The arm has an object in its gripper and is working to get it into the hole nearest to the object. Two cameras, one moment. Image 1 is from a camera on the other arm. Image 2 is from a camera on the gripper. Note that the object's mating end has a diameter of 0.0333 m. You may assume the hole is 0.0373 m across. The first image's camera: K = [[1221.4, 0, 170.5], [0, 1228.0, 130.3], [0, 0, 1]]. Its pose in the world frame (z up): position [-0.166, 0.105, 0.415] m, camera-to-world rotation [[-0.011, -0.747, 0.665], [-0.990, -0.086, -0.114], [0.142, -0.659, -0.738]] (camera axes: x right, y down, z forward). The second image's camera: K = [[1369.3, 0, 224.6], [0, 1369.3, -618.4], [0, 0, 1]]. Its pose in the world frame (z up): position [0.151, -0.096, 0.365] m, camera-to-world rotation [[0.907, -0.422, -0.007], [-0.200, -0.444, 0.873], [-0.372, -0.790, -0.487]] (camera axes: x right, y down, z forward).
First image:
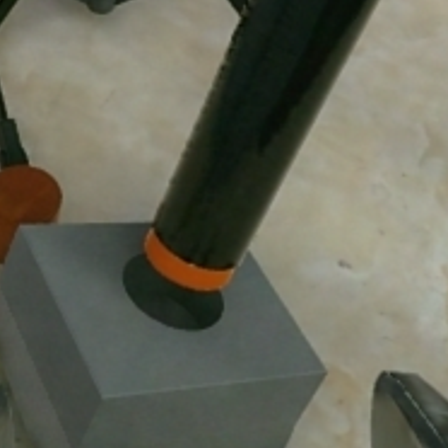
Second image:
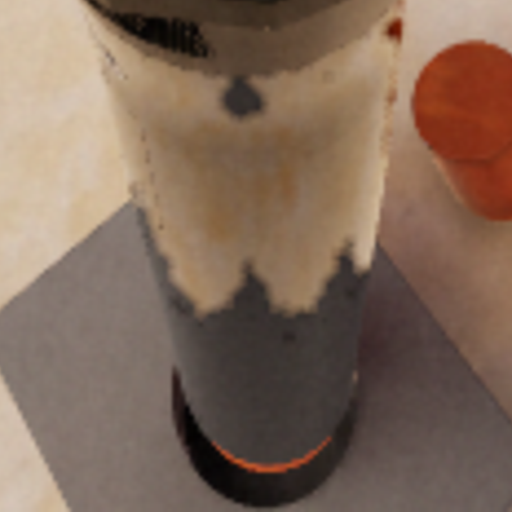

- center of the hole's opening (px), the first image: (173, 290)
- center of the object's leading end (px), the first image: (187, 260)
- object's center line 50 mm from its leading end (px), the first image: (244, 141)
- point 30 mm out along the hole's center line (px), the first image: (205, 225)
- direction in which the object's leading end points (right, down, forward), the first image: [-0.36, 0.81, 0.47]
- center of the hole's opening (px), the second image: (264, 388)
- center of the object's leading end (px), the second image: (268, 371)
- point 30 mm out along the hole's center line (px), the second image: (251, 346)
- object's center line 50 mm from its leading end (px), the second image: (262, 289)
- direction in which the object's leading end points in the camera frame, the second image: [0.04, 0.75, 0.66]
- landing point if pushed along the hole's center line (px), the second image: (273, 388)
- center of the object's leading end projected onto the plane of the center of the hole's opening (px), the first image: (174, 287)
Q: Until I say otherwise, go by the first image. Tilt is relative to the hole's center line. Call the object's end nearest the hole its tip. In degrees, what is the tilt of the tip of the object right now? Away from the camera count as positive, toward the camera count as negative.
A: -4°
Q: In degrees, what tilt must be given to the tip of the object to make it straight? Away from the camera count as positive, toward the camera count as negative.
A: +4°
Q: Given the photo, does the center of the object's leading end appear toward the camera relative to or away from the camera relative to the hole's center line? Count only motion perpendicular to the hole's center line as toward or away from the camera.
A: away
